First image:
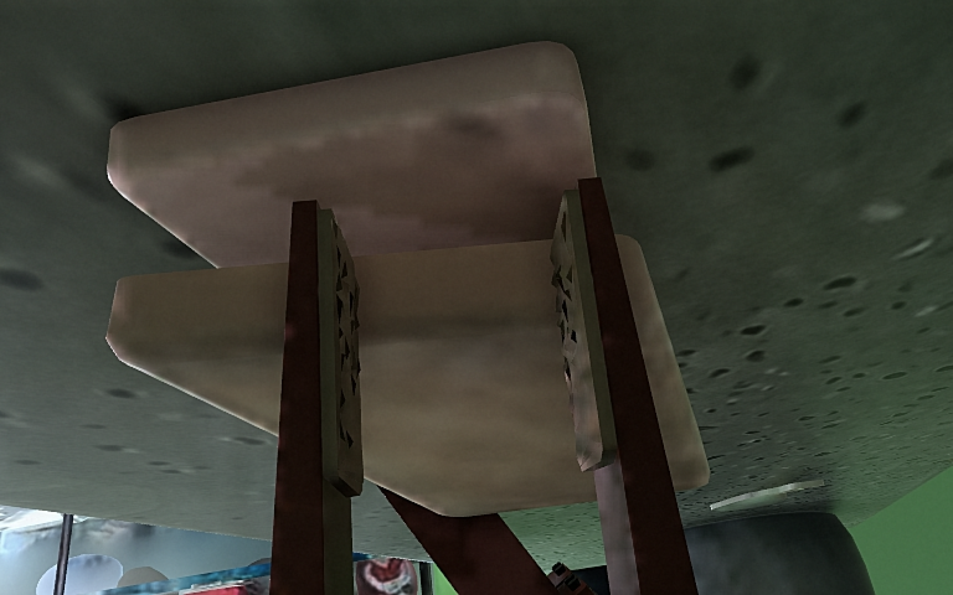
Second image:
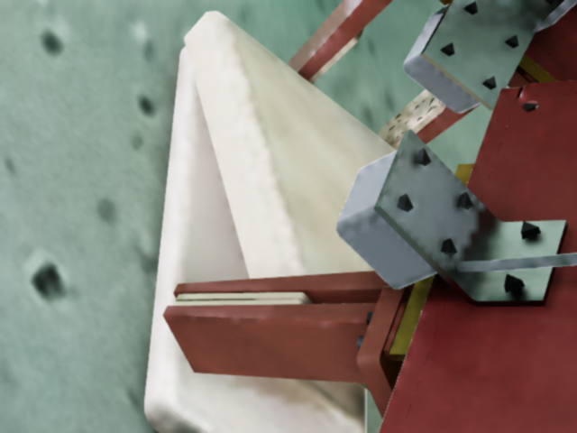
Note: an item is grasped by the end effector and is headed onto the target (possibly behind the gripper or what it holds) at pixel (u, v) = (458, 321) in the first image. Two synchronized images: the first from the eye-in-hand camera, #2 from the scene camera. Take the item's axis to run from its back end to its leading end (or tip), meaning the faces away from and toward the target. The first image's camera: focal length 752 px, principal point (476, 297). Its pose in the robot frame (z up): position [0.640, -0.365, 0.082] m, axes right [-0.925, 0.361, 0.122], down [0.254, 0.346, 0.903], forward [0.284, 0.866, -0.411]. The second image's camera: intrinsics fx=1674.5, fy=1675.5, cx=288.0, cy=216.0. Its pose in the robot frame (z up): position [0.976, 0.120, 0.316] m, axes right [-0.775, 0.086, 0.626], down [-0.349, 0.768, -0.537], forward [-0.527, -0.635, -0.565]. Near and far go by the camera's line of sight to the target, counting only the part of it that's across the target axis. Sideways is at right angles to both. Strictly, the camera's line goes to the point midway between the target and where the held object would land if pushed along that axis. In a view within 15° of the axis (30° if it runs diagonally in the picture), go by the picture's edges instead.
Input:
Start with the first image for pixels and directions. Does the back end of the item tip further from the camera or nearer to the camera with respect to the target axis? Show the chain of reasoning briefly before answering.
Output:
Leading end at (484, 380)
10 mm back along its center line: (488, 419)
If it were straight, that would be at (489, 421)
The difference has a component of 1.6 px nearer to the camera
At about 1.13 px/mm, that's 1.6 / 1.13 = 1.4 mm
Its back end leans asin(1.4 / 10) = 8° that way, so its leading end points further from the camera
So: nearer
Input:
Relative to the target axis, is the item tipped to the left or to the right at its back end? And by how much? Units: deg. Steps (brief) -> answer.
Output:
Leading end at (484, 380)
10 mm back along its center line: (488, 419)
If it were straight, that would be at (489, 421)
The difference has a component of 1.1 px to the left
At about 4.33 px/mm, that's 1.1 / 4.33 = 0.3 mm
Its back end leans asin(0.3 / 10) = 2° that way, so its leading end points to the right
So: left, 2 degrees
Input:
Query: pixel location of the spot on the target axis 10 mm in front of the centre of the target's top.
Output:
(463, 359)
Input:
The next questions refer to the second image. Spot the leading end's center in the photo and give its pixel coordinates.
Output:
(320, 234)
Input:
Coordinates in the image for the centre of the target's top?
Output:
(277, 254)
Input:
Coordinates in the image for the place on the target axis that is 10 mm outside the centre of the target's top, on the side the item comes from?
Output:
(297, 237)
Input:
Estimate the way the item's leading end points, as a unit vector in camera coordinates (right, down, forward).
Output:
[-0.62, 0.63, 0.46]
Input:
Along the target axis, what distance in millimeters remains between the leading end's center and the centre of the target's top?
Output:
16.1 mm
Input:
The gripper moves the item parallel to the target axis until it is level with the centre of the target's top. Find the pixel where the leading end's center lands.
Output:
(287, 261)
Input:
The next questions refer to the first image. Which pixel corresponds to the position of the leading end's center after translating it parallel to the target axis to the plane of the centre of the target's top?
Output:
(476, 318)
